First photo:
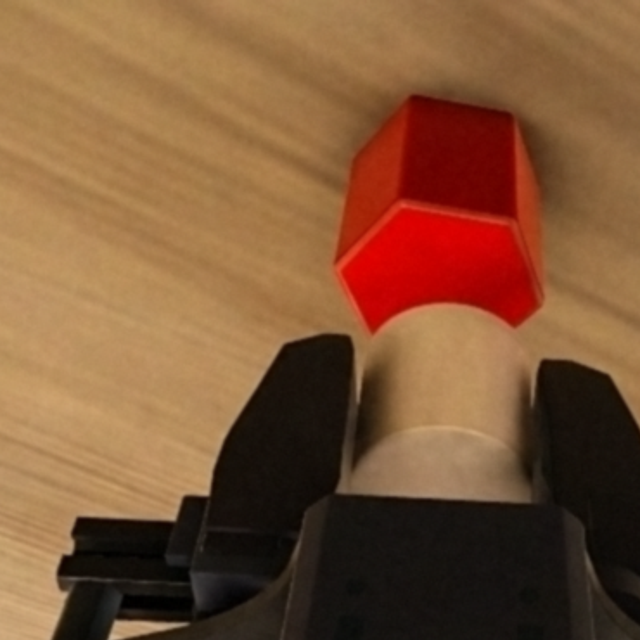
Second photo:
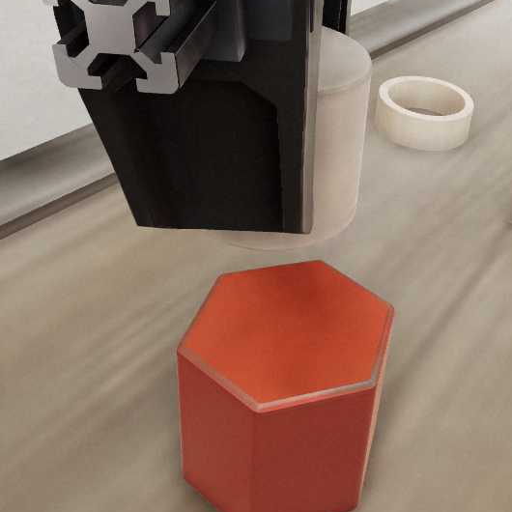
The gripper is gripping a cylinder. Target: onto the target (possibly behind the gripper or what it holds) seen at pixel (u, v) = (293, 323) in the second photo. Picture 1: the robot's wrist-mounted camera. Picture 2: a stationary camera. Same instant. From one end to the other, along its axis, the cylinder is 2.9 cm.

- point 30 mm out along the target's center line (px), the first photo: (432, 397)

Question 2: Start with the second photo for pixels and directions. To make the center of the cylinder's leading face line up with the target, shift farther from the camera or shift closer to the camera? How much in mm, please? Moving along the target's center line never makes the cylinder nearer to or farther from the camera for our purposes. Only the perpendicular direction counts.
3 mm closer

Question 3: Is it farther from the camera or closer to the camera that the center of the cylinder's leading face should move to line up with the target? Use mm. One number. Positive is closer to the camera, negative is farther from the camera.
3
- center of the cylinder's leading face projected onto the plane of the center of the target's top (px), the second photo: (268, 312)
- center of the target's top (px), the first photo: (440, 288)
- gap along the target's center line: 27 mm

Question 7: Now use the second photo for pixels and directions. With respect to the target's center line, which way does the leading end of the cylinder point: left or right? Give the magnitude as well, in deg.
1 degree right
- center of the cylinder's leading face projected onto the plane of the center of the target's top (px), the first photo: (453, 268)
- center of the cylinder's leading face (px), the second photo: (274, 202)
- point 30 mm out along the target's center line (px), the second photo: (302, 199)
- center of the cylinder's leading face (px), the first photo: (447, 364)

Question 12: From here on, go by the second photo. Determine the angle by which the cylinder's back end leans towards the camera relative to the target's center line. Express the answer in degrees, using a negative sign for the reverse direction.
0
